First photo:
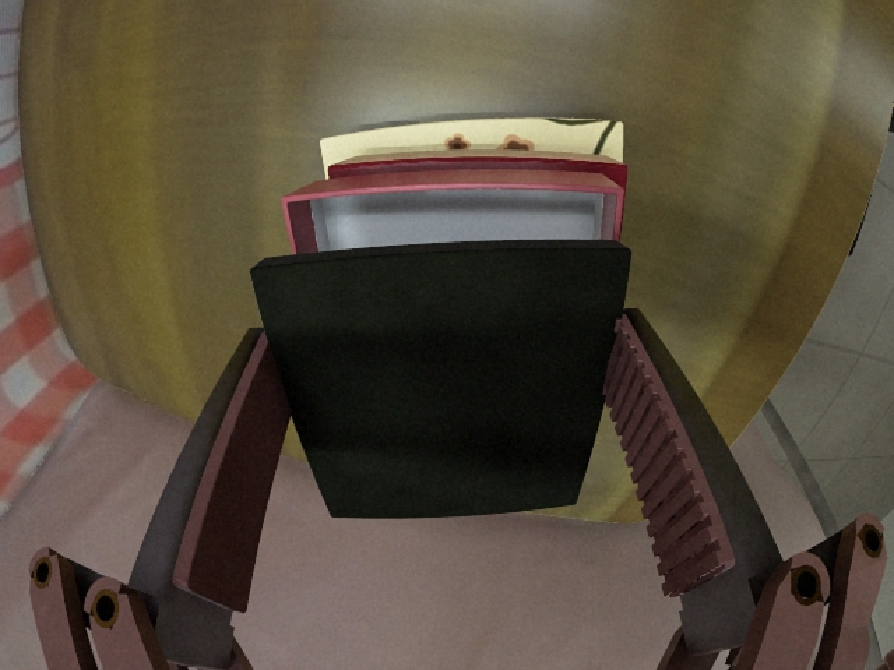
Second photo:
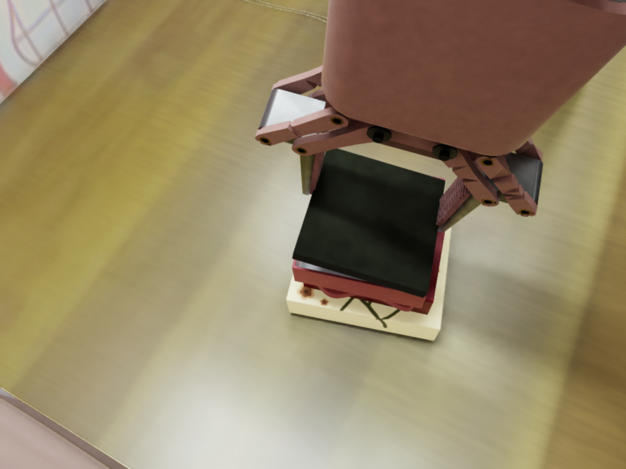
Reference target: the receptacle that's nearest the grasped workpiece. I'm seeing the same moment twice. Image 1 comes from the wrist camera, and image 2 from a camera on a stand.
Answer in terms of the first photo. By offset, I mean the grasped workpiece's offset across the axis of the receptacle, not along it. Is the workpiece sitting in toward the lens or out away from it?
out
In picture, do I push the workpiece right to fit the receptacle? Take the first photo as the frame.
No
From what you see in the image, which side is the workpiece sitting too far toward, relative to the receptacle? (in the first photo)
The right
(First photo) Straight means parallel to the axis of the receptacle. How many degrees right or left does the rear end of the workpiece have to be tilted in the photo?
9° left.
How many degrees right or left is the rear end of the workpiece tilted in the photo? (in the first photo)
9° right.
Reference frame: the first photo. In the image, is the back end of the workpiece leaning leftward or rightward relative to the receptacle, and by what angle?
Rightward, 9°
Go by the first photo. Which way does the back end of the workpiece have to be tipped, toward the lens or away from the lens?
Away from the lens
